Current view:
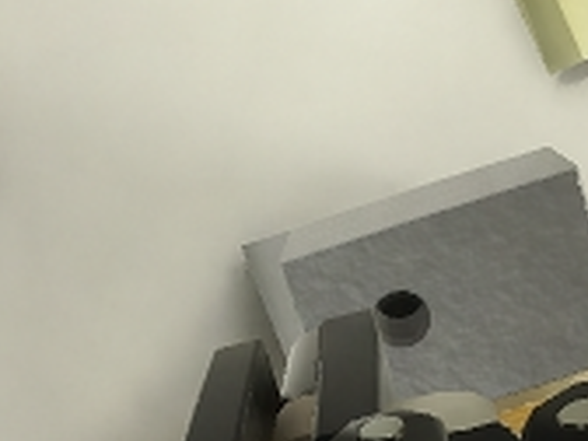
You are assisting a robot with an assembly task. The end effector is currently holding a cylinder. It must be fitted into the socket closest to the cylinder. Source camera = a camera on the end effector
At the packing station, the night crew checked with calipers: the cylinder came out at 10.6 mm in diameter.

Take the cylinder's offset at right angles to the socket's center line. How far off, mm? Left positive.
13.0 mm
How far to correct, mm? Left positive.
-13.0 mm
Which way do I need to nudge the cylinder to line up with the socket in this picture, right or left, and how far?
Right, 13.0 mm
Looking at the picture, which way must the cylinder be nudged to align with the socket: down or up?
Down
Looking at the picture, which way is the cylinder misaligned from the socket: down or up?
Up
